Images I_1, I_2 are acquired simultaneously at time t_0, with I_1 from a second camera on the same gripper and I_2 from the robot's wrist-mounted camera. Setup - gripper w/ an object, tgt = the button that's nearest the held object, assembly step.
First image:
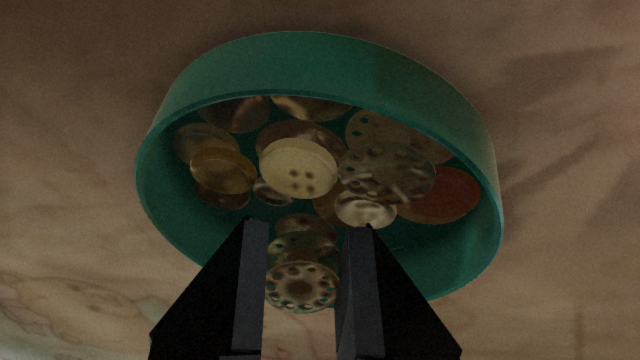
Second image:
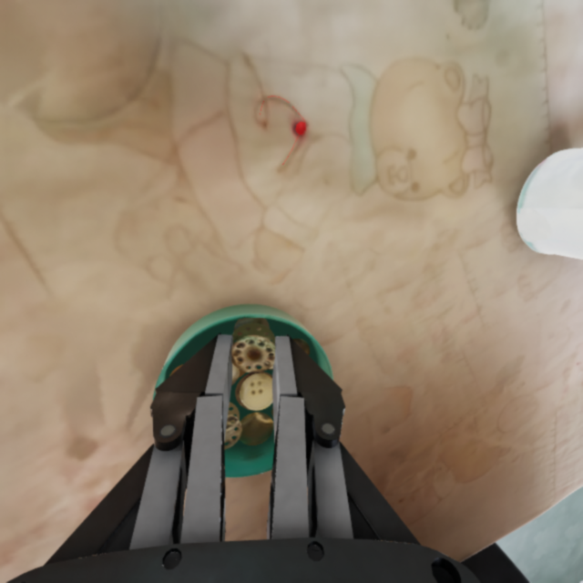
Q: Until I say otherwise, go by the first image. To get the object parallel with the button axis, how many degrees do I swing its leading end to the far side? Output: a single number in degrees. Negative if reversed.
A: -13

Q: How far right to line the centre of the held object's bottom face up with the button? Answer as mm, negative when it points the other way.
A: 0

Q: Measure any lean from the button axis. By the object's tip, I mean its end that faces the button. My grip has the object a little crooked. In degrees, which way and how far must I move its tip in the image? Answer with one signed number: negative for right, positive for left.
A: -8°

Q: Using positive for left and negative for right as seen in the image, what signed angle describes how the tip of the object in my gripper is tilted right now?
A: 8°
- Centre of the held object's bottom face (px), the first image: (302, 257)
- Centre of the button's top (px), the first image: (305, 236)
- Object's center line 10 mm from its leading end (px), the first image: (302, 285)
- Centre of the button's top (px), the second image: (252, 331)
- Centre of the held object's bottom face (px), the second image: (253, 341)
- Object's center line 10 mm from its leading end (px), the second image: (252, 354)
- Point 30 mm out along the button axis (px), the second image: (262, 357)
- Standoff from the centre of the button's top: 8 mm
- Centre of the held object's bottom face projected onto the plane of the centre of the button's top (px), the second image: (251, 334)
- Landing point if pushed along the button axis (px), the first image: (307, 233)
